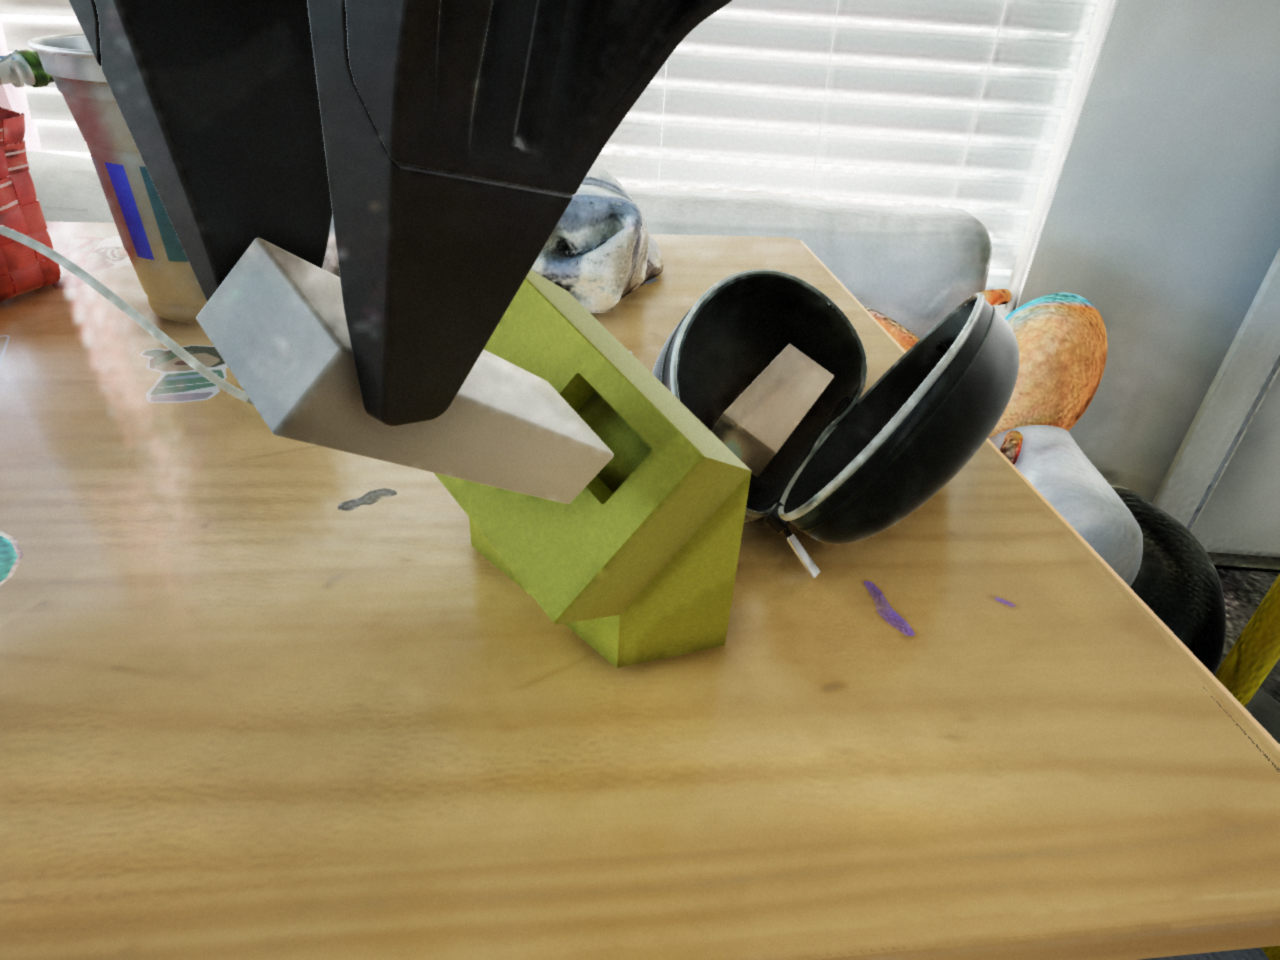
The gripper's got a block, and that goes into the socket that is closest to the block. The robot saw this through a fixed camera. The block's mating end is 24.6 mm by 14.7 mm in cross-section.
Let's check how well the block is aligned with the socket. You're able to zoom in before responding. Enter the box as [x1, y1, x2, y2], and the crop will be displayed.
[180, 180, 740, 740]
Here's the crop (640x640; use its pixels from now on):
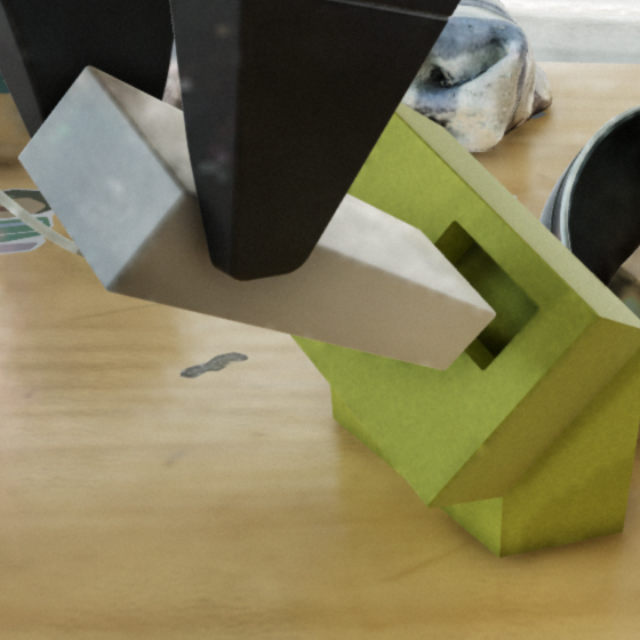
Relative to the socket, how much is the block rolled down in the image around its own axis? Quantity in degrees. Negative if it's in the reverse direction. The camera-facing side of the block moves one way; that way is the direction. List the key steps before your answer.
Across its leading end, its midline runs from [407, 327] to [458, 270]
Matched to the socket, that would run from [407, 327] to [457, 270]
So it's rolled about 0°
Final answer: 0
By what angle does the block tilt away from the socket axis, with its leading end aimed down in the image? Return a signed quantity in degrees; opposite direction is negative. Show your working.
Leading end at [432, 299]
50 mm back along its center line: [246, 230]
If it were straight, that would be at [238, 252]
The difference has a component of 23.2 px up in the image
At about 7.36 px/mm, that's 23.2 / 7.36 = 3.2 mm
Its tail end leans asin(3.2 / 50) = 4° that way, so its leading end points down in the image
Final answer: 4
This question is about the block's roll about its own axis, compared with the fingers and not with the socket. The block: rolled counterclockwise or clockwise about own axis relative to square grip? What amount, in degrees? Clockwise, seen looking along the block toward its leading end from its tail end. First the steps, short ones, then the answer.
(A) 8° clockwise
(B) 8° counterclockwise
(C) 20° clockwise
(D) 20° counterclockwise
Across its leading end, its midline runs from [407, 327] to [458, 270]
Square in the fingers, that would run from [416, 334] to [448, 263]
So it's rolled about 20° clockwise
Final answer: C
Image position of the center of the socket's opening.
[468, 294]
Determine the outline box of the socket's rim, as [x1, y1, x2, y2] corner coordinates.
[402, 218, 540, 372]
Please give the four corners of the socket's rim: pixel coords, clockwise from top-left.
[454, 218], [540, 307], [483, 372], [402, 282]
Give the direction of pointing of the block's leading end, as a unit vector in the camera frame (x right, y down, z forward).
[0.41, 0.14, 0.90]
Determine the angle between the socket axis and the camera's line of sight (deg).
30°
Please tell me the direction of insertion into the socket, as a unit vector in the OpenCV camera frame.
[0.43, 0.08, 0.90]
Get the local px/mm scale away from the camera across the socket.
4.4
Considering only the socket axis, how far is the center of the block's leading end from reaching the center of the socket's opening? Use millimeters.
12.2 mm
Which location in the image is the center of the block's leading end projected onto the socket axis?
[436, 285]
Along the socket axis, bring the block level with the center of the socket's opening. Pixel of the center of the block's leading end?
[464, 307]
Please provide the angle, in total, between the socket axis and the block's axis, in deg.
4°
